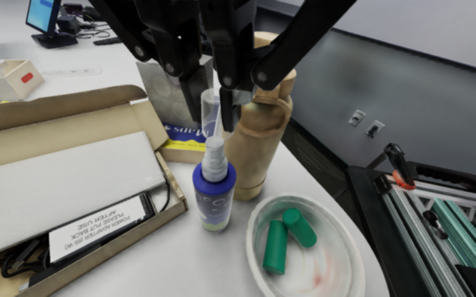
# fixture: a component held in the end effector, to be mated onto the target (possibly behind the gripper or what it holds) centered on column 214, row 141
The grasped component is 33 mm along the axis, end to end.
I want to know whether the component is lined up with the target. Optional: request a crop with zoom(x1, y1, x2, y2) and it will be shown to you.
zoom(190, 80, 290, 180)
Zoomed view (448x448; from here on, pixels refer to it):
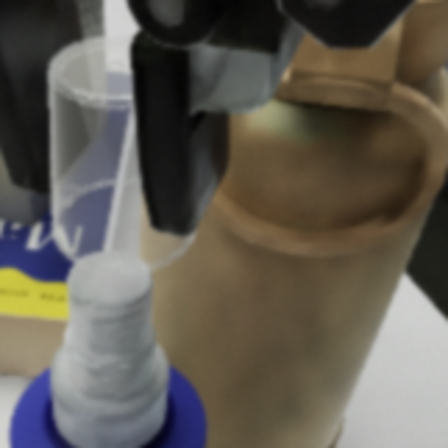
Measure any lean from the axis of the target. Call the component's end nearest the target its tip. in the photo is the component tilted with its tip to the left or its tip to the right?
right
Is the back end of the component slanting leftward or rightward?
It slants leftward.
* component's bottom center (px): [125, 225]
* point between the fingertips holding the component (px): [121, 178]
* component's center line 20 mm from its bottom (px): [119, 136]
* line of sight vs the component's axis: 49.7°
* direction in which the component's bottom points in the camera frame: [-0.05, 0.68, 0.73]
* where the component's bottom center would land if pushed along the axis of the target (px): [123, 277]
